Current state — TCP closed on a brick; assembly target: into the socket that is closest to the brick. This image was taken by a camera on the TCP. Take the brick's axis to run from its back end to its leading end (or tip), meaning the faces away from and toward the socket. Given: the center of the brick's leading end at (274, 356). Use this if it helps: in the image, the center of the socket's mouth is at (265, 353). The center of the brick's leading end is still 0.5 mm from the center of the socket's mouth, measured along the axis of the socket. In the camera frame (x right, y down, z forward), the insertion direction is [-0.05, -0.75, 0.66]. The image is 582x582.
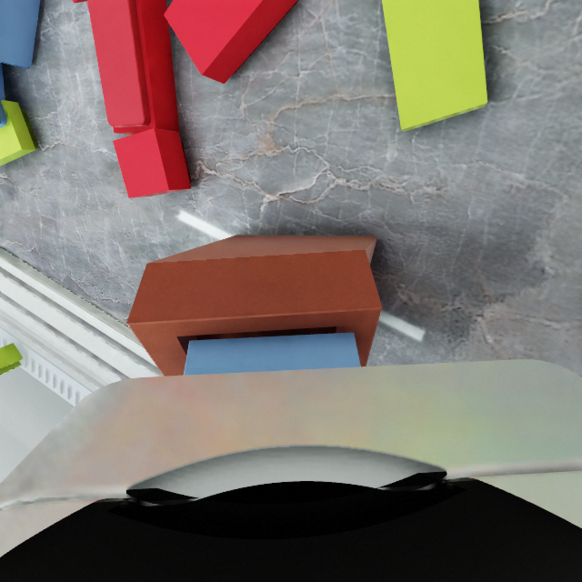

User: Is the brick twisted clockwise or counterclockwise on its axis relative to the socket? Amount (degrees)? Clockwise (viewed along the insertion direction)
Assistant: 1° clockwise
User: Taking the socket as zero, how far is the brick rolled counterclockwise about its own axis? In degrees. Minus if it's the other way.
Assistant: -1
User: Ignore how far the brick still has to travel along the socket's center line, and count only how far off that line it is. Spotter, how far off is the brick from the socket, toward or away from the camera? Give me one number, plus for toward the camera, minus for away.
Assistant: -2 mm
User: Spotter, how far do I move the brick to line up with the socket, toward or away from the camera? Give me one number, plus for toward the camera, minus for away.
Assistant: +2 mm
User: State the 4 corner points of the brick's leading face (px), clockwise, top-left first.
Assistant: (189, 340), (354, 332), (344, 369), (206, 376)
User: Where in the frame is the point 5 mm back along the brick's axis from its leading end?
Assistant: (274, 367)
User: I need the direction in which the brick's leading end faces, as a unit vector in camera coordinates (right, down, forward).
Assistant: [-0.05, -0.76, 0.64]
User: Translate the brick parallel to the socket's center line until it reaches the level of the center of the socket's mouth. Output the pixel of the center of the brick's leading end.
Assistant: (274, 355)
